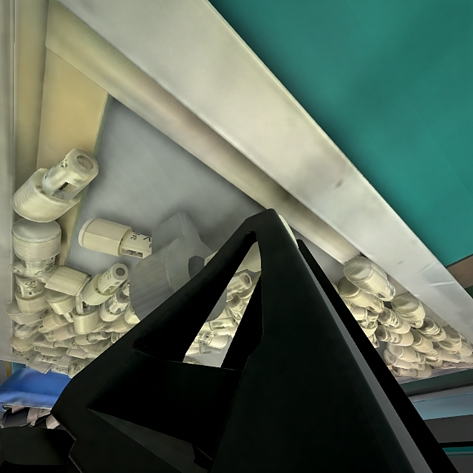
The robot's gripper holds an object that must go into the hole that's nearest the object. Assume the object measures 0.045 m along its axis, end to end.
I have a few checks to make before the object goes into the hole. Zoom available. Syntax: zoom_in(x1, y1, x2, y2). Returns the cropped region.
zoom_in(180, 220, 330, 370)
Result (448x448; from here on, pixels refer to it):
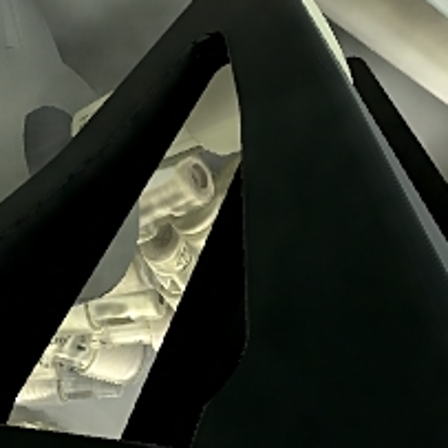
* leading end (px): (93, 148)
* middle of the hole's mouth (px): (64, 162)
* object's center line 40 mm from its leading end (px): (296, 51)
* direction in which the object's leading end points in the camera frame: [-0.80, 0.44, 0.41]
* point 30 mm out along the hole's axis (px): (205, 94)
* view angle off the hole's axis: 55°
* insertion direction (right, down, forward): [-0.83, 0.44, 0.35]
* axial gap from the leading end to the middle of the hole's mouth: 6.4 mm
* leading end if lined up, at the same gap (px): (92, 148)
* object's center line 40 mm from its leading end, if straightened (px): (299, 50)
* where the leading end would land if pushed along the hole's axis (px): (66, 162)
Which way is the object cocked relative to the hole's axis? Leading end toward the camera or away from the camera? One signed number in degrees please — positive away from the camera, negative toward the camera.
3
